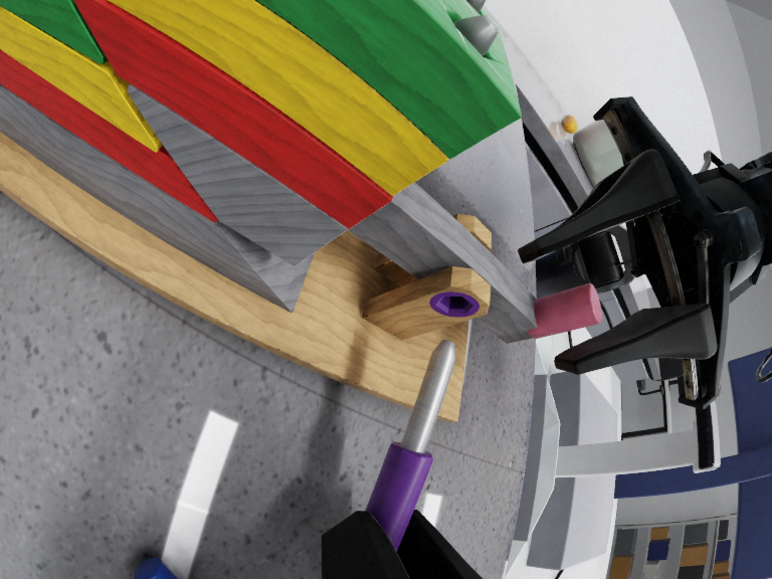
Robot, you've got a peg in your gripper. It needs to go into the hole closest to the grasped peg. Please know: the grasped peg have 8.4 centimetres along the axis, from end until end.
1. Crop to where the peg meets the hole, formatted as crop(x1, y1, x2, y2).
crop(350, 270, 560, 480)
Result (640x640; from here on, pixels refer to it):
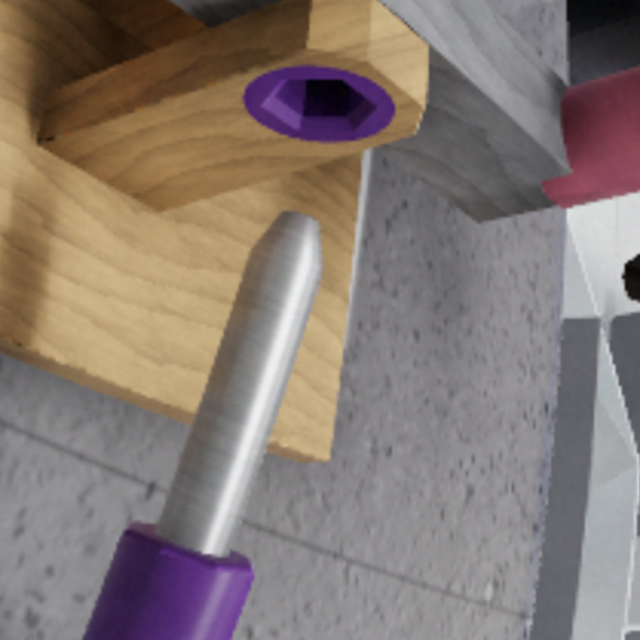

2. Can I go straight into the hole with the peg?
No. Swing the peg's rear end 10 degrees to the right and 13 degrees nearer to the camera, pivoting on its leading end. Move the peg 0.001 m to the right. Then guide it straight in.

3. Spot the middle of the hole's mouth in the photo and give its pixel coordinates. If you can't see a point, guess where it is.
[318, 104]

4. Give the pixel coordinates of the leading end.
[300, 215]

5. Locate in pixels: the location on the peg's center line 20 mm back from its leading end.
[242, 398]

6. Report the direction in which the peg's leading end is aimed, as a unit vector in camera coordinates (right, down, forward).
[0.33, -0.91, 0.26]

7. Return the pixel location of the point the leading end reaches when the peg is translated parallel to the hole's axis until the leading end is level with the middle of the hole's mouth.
[314, 105]

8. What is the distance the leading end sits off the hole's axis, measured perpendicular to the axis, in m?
0.001
